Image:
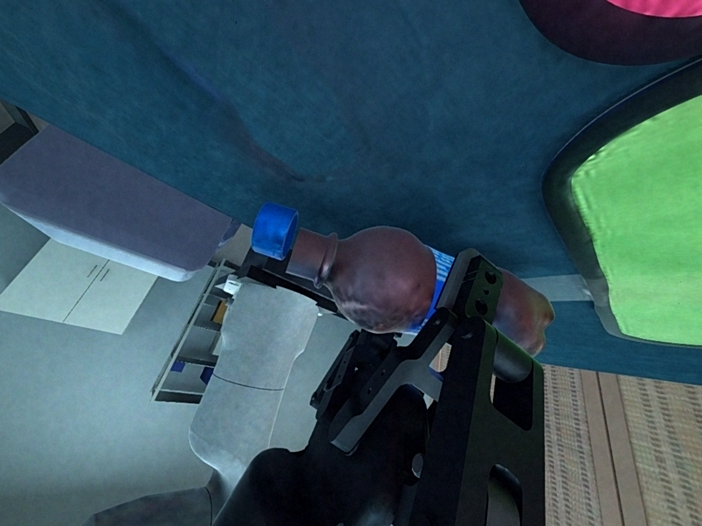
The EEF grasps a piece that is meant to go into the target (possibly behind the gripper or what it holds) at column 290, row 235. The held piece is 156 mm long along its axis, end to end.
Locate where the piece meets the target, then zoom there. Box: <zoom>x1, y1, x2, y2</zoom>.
<zoom>210, 100, 480, 370</zoom>
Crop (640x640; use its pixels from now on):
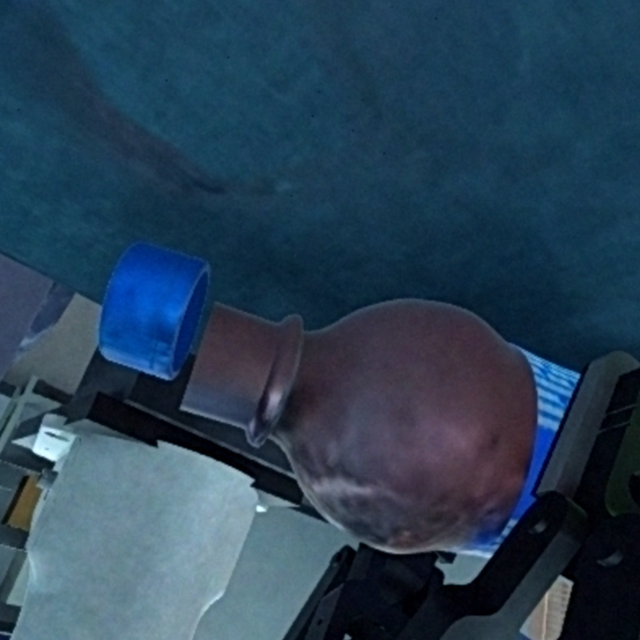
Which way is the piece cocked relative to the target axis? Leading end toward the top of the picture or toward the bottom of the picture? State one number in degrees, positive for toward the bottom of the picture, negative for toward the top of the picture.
0
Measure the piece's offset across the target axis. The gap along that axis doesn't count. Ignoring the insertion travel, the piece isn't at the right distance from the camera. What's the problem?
It's too close to the camera.
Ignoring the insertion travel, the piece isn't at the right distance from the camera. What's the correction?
Move it farther from the camera.
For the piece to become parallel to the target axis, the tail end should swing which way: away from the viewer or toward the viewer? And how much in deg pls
5° toward
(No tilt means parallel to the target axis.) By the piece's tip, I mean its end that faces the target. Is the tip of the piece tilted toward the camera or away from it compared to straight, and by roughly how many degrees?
Toward the camera, 5°
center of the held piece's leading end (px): [195, 354]
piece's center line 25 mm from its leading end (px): [300, 389]
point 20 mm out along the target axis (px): [270, 348]
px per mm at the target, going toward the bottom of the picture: 4.1
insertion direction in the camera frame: [-0.94, -0.31, -0.14]
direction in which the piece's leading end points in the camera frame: [-0.92, -0.31, -0.23]
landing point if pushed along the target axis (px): [174, 347]
